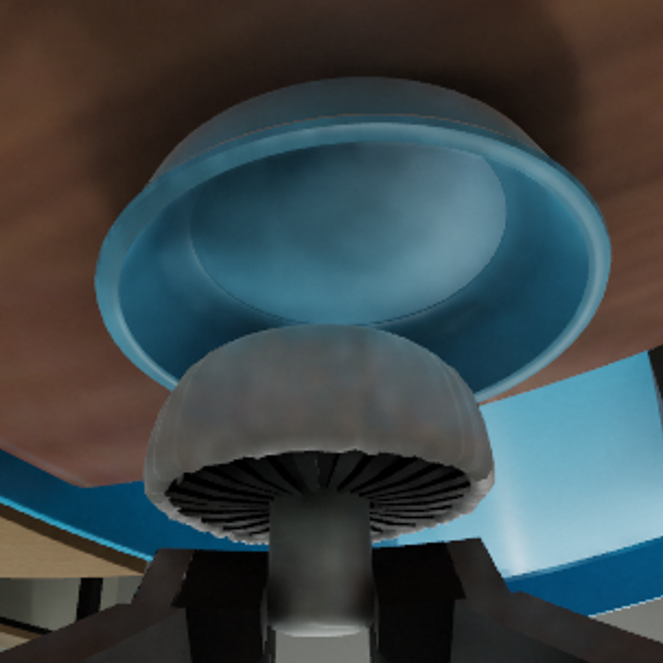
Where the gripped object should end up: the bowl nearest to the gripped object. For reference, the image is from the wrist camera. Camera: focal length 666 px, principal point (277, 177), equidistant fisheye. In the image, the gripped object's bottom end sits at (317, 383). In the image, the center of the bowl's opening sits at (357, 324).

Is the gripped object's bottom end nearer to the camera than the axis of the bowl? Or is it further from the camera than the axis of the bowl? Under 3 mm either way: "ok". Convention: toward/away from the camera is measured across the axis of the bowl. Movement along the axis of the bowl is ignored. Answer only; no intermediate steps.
Further
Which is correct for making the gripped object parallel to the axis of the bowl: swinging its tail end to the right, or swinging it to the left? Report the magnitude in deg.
0 degrees
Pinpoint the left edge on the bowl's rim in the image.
(125, 330)
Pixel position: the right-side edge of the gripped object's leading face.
(441, 375)
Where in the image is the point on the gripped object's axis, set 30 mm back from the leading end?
(320, 589)
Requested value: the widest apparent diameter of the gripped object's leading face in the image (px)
249 px
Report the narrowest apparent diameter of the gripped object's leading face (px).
116 px
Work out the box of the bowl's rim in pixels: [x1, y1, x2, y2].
[117, 145, 591, 423]
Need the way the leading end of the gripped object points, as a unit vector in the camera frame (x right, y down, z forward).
[0.01, -0.70, 0.71]
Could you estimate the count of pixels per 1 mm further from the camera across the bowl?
3.9
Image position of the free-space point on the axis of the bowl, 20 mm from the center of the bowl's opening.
(365, 457)
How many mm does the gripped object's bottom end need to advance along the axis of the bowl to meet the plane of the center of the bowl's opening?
5.5 mm
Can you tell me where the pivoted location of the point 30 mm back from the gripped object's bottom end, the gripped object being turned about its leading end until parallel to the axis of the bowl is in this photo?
(320, 589)
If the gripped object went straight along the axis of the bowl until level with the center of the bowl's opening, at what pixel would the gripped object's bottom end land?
(316, 350)
